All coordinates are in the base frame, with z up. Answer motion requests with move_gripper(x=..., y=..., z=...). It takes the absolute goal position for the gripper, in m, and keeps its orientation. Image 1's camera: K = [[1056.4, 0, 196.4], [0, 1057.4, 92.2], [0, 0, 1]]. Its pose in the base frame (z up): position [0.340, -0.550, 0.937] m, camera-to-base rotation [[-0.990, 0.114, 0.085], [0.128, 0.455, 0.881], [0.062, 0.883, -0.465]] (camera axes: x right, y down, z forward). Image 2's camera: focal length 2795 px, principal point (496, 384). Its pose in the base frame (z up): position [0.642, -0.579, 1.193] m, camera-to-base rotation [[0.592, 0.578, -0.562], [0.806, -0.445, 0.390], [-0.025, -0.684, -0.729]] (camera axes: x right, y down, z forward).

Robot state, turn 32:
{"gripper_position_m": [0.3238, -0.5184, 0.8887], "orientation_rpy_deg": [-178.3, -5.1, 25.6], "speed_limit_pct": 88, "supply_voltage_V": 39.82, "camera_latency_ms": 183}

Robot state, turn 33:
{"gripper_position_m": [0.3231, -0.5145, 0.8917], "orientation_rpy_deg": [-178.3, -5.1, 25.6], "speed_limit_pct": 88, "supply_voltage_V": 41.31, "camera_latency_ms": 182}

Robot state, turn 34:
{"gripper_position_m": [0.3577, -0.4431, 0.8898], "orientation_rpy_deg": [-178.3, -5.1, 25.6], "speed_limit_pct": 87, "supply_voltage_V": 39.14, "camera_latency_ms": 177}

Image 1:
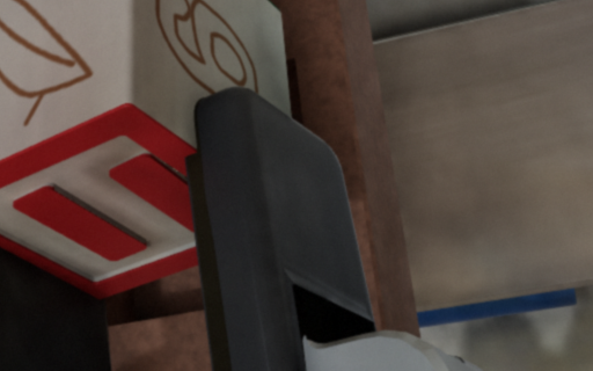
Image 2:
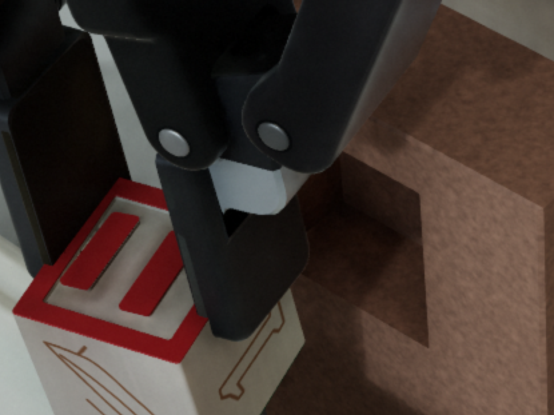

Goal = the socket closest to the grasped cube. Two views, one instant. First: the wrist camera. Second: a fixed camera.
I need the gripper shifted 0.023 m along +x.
move_gripper(x=0.3807, y=-0.4431, z=0.8898)
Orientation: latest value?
[-178.3, -5.1, 25.6]
